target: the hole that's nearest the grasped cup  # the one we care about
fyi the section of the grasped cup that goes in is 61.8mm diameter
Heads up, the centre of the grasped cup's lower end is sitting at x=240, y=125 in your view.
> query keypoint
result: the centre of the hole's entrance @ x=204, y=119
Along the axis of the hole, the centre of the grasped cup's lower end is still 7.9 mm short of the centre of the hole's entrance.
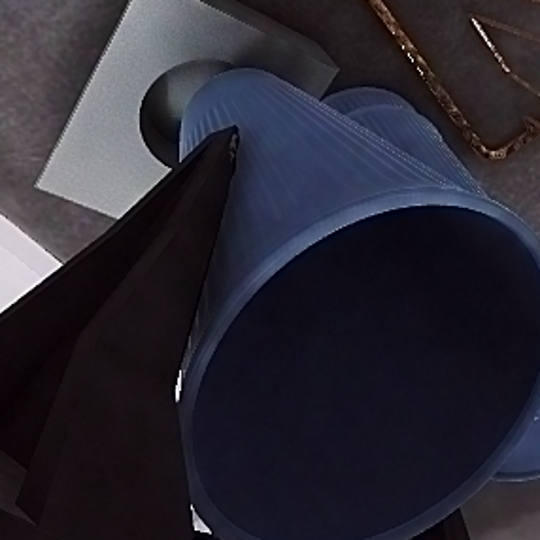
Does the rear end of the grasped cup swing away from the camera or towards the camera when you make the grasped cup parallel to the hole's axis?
Away
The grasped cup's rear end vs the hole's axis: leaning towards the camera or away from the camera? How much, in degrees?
Towards, 4 degrees
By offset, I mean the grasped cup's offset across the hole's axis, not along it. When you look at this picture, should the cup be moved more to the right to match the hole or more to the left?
left
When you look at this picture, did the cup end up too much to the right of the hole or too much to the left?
right
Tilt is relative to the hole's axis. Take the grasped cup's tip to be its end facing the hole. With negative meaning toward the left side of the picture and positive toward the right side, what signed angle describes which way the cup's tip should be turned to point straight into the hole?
+9°
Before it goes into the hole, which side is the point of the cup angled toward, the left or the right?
It's angled toward the left.
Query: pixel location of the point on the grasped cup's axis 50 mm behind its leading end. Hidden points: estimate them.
x=281, y=196
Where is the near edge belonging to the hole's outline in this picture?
x=195, y=60
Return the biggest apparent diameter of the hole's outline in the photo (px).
130 px
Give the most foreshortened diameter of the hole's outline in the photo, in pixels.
116 px
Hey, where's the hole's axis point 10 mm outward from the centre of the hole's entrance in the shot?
x=205, y=132
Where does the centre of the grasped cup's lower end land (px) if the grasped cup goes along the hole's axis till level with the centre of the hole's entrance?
x=238, y=116
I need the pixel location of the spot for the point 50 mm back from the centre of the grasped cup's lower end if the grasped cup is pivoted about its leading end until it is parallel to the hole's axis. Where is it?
x=259, y=209
